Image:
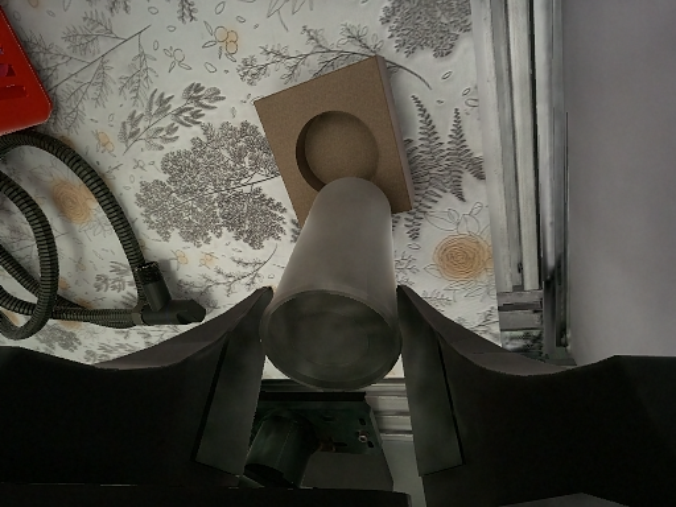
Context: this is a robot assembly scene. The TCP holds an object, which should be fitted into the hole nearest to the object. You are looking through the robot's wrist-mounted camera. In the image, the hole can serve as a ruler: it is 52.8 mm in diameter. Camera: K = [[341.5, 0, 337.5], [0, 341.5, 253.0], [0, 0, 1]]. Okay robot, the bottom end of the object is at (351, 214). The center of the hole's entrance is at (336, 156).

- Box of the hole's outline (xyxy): [295, 110, 378, 197]
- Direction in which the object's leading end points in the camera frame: [0.10, -0.51, 0.85]

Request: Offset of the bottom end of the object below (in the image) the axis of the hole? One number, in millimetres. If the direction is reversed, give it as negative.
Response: 34.0
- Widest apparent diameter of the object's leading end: 77 px
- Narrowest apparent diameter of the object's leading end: 71 px
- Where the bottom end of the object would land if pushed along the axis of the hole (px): (353, 210)

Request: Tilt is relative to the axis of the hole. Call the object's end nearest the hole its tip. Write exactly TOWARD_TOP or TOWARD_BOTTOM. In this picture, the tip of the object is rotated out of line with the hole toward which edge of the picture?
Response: TOWARD_TOP

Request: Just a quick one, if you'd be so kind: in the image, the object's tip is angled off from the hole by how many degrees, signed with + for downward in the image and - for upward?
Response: -3°

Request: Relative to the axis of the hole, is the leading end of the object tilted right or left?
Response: Left
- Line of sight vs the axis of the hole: 19 degrees
